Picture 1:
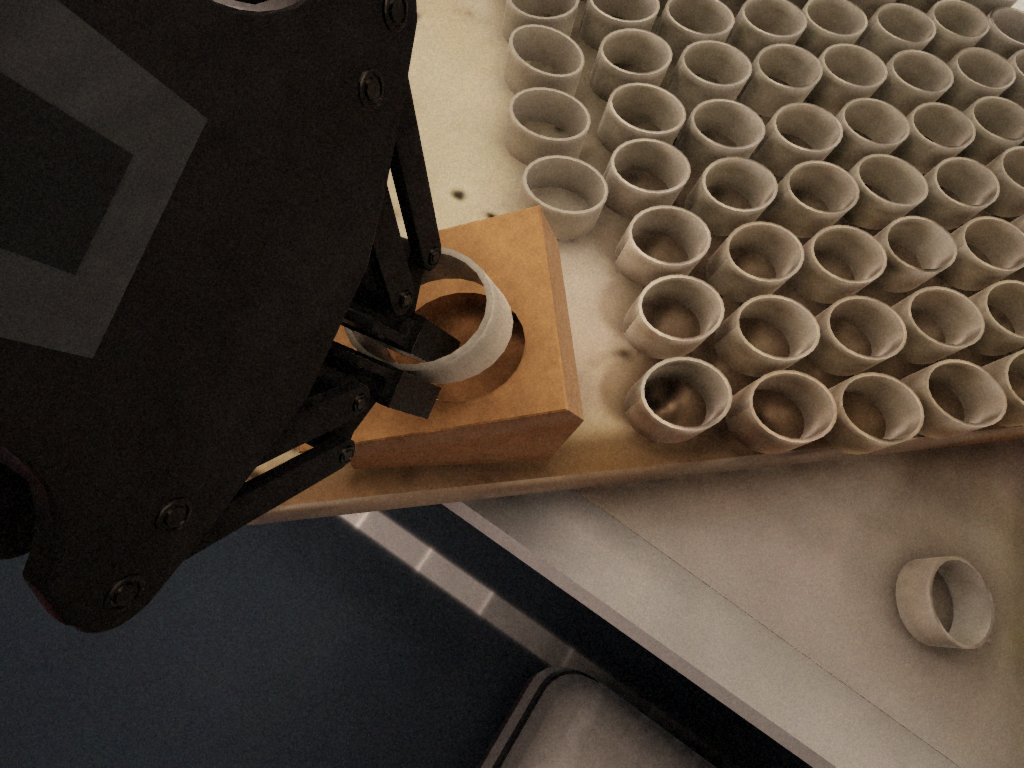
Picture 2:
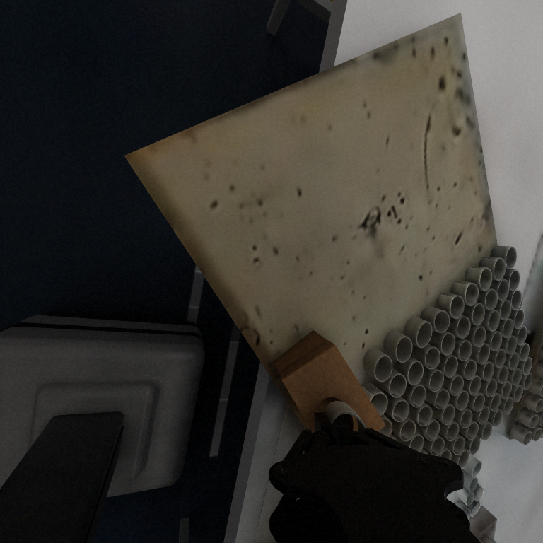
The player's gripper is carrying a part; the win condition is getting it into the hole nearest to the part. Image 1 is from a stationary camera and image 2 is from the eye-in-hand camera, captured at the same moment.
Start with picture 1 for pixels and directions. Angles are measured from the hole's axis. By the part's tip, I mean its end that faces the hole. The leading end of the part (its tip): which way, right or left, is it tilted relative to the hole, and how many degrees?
Left, 2°
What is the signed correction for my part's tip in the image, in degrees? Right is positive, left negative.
2°
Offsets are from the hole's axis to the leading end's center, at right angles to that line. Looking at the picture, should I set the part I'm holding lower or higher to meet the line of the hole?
lower
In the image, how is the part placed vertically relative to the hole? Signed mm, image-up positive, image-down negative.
+3 mm
